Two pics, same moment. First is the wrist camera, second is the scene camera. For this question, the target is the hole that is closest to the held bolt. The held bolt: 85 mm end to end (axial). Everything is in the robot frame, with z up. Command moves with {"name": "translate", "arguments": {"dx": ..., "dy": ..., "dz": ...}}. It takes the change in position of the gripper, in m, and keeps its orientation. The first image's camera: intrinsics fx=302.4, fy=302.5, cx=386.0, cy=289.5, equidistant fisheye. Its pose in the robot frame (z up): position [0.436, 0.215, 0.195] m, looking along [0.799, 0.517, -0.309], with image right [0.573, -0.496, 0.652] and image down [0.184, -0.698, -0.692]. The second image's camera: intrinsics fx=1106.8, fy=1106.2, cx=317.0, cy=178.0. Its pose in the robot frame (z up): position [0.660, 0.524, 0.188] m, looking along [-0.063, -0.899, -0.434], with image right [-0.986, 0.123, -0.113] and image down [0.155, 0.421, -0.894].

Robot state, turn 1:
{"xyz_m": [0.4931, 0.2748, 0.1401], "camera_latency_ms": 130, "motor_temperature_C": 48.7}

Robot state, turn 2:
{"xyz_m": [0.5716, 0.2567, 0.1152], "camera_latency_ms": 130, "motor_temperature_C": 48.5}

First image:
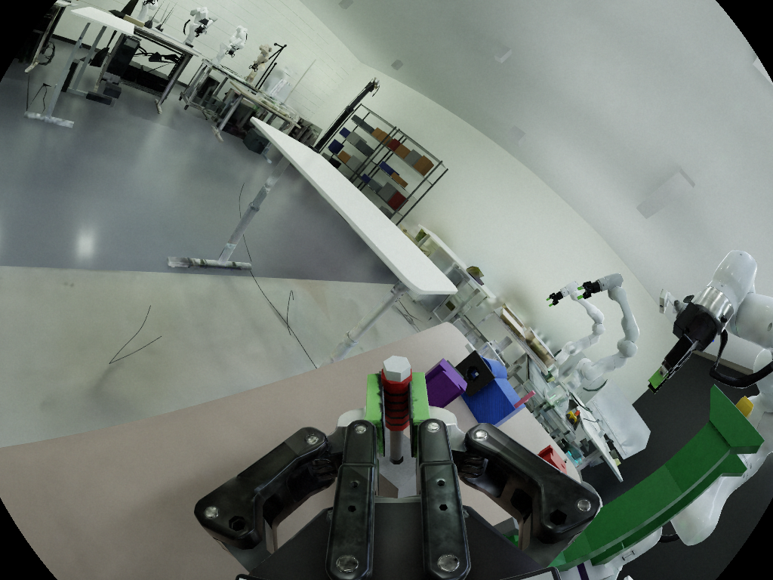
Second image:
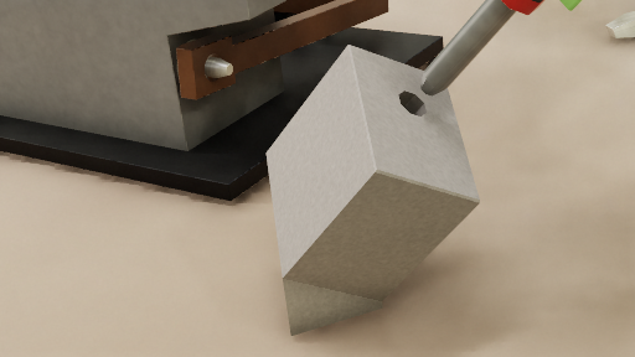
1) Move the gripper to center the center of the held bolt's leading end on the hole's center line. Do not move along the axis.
{"name": "translate", "arguments": {"dx": 0.0015, "dy": 0.0017, "dz": 0.0003}}
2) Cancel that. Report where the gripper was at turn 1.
[0.4931, 0.2748, 0.1401]
